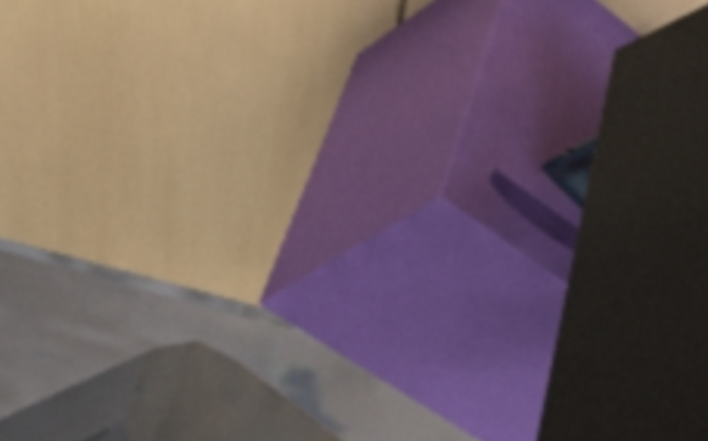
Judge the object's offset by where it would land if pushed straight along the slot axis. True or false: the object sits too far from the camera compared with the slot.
True

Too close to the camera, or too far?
Too far.

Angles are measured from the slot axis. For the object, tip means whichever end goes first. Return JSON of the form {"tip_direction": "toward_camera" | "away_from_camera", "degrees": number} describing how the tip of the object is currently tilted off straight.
{"tip_direction": "toward_camera", "degrees": 13}

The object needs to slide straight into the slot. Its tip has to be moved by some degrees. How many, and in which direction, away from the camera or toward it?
13 degrees, away from the camera.
